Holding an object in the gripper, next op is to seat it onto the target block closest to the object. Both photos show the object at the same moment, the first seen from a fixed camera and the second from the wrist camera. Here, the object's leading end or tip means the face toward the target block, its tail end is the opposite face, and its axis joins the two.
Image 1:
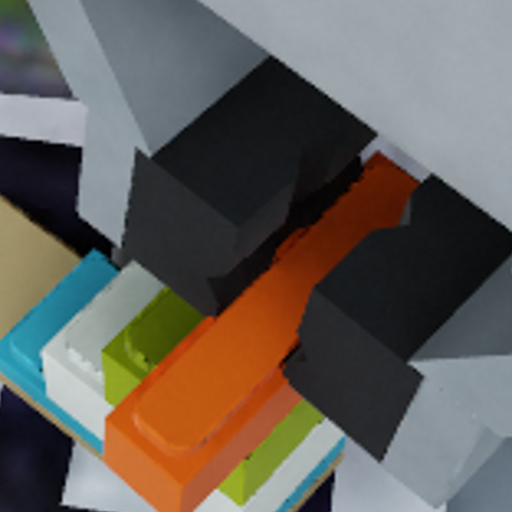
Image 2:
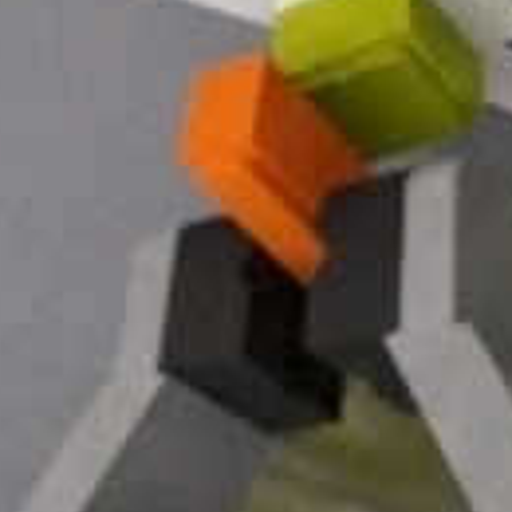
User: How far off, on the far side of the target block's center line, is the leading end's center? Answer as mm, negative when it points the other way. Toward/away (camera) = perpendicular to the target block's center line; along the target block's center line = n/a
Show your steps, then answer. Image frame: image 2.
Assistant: Image 2: leading end at [320, 158], target block at [379, 115]
Image 1: leading end at [273, 360], target block at [231, 331]
Let g be the gap along the axis, d the offset away from image 2's camera, and s the offset to the right in image 2
s ≈ -5.7 mm
In image 2 it looks 4.3 mm out along the axis: 0.78 g + 0.62 d + 0.02 s = 4.3
In image 1 it looks 3.4 mm across the axis (right is positive): 0.94 d - 0.35 s = 3.4
Solving: g = 4.5 mm, d = 1.5 mm
Final answer: 1.5

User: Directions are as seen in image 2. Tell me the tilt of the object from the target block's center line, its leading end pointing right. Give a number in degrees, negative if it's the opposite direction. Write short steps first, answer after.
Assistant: Leading end at [320, 158]
10 mm back along its center line: [308, 244]
If it were straight, that would be at [317, 244]
The difference has a component of 9.2 px left
At about 10.68 px/mm, that's 9.2 / 10.68 = 0.9 mm
Its tail end leans asin(0.9 / 10) = 5° that way, so its leading end points right
Final answer: 5

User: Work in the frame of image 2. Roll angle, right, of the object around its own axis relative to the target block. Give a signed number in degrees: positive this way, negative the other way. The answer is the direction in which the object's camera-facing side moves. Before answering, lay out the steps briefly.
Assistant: Across its leading end, its midline runs from [287, 167] to [355, 150]
Matched to the target block, that would run from [288, 167] to [354, 149]
So it's rolled about 2° right
Final answer: 2
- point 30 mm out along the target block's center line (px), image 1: [241, 127]
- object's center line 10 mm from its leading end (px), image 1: [285, 308]
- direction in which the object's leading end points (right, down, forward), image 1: [0.06, 0.50, 0.86]
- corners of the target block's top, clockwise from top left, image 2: [282, 99], [405, 51], [475, 130], [356, 171]
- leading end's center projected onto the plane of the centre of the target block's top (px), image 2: [322, 123]
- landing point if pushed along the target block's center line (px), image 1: [270, 385]
